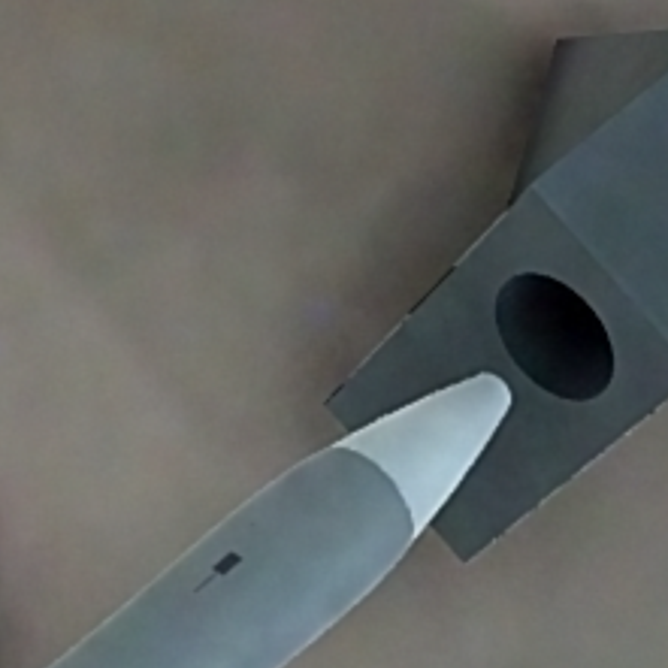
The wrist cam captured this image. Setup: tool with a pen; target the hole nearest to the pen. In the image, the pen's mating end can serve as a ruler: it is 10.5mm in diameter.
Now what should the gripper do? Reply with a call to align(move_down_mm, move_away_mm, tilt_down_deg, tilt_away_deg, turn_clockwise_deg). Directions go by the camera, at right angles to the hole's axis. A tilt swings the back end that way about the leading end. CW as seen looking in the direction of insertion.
align(-0.2, -3.0, 1, 0, 0)
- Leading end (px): [495, 390]
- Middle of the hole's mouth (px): [553, 337]
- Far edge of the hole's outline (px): [518, 367]
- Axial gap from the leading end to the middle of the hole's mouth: 5.1 mm
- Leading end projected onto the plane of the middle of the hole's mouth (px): [536, 355]
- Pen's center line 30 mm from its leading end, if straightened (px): [236, 611]
